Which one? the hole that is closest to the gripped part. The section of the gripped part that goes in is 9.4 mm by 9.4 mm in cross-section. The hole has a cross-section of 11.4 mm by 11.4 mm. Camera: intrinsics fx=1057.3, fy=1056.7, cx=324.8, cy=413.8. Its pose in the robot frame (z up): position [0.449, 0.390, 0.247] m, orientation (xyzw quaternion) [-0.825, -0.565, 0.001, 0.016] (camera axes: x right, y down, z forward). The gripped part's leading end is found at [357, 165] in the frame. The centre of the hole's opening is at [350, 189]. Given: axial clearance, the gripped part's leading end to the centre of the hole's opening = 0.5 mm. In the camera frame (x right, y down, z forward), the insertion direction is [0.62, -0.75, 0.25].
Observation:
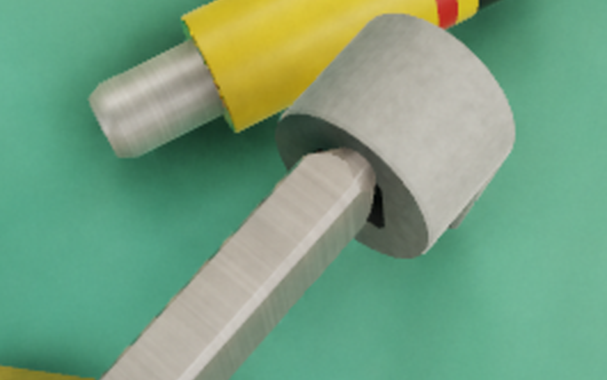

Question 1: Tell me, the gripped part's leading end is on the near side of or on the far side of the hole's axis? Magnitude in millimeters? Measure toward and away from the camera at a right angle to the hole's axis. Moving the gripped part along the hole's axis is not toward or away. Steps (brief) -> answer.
Leading end at [357, 165], hole at [350, 189]
Gap along the axis ≈ 0.5 mm
Pushed straight in, it lands at [359, 162]
Its miss has a component of 25.7 px to the near side
Scale that way ≈ 3.18 px/mm
Offset = 25.7 / 3.18 = 8.1 mm
Answer: Near side, 8.1 mm

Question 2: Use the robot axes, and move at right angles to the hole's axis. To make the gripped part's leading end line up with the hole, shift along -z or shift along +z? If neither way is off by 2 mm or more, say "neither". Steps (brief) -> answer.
Move right ≈ 1.4 mm, along [0.88, 0.46, -0.13]
Move to the far side ≈ 8.1 mm, along [-0.01, -0.25, -0.97]
z: 1.4 × -0.13 + 8.1 × -0.97 = -8.0 mm
Answer: -z

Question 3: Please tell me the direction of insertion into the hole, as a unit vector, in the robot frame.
[-0.48, 0.85, -0.22]

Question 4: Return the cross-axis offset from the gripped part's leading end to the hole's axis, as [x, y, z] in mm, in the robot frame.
[1.2, -1.4, -8.0]

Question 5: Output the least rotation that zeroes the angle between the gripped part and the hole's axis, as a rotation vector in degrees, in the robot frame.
[0, 0, 0]

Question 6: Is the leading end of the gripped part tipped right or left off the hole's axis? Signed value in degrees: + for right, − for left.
0

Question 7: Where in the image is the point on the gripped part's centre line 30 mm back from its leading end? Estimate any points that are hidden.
[207, 331]

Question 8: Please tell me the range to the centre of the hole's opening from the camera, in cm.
14.9 cm

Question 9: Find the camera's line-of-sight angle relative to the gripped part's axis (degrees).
65°
